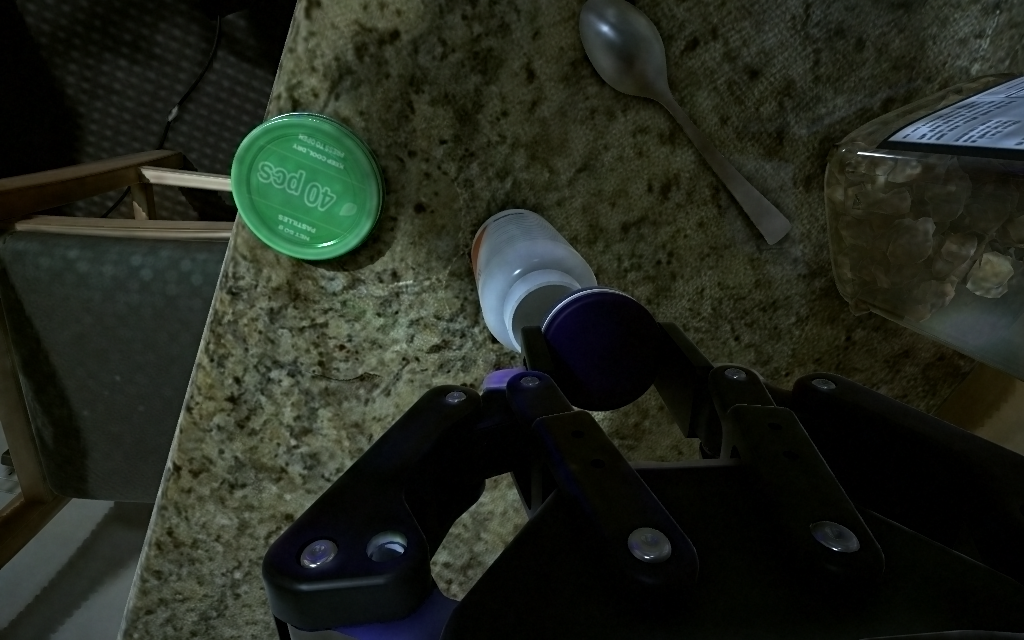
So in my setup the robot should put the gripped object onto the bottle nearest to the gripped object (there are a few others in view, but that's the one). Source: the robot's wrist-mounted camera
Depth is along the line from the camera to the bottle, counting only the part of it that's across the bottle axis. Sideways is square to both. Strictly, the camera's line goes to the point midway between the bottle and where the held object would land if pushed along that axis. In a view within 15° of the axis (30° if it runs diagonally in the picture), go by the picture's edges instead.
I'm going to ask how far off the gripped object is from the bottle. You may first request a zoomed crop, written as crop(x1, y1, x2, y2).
crop(470, 160, 720, 410)
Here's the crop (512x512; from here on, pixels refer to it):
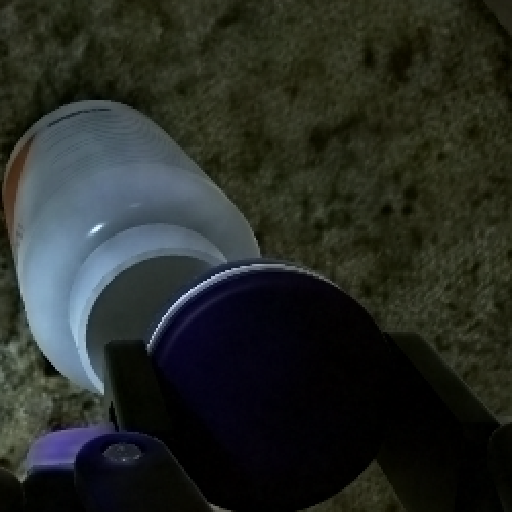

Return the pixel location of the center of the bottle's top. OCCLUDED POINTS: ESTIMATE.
(167,333)

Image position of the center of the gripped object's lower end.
(254,374)

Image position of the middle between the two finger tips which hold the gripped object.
(256,387)

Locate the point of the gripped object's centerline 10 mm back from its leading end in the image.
(267,392)

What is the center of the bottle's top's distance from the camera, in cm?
18.9 cm

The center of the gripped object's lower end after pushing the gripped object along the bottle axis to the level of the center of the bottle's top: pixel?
(222,326)

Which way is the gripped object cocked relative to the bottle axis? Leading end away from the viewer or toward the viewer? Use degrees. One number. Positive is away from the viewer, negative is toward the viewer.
11

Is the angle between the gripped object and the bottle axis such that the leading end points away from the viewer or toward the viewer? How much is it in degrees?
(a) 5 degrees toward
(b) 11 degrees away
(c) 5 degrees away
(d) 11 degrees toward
b
